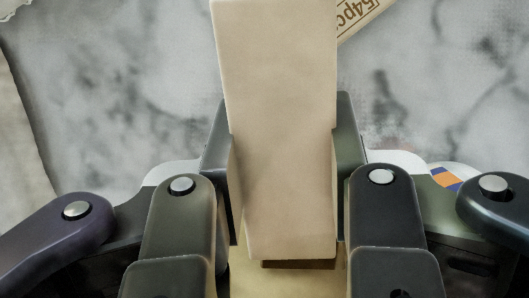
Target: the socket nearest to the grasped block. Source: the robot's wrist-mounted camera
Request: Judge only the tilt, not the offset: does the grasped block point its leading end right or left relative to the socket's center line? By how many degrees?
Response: Right, 5°

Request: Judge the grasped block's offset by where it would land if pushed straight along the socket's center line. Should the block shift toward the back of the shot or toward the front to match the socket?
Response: Toward the back

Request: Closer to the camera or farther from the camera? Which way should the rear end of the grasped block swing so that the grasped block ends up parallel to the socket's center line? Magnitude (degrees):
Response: Closer, 5°

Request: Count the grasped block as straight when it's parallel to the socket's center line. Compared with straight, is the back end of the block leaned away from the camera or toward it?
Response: Away from the camera

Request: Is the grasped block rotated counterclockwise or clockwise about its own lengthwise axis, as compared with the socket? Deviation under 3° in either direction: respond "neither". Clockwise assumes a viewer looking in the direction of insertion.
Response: neither

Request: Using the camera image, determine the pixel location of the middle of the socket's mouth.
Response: (302, 248)

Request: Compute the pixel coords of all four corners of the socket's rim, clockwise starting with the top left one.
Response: (261, 228), (340, 230), (346, 269), (260, 268)

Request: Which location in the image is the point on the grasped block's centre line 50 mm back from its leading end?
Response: (281, 93)

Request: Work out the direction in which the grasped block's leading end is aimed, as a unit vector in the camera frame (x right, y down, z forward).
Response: [0.09, 0.82, 0.57]

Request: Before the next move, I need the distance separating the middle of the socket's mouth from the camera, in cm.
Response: 14.2 cm

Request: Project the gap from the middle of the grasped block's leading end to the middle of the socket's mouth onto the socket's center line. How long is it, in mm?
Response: 5.2 mm

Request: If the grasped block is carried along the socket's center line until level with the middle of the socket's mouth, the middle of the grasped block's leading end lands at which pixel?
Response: (291, 252)

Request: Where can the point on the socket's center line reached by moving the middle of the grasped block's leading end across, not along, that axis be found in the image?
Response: (302, 237)

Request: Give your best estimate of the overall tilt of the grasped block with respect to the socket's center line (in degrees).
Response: 7°
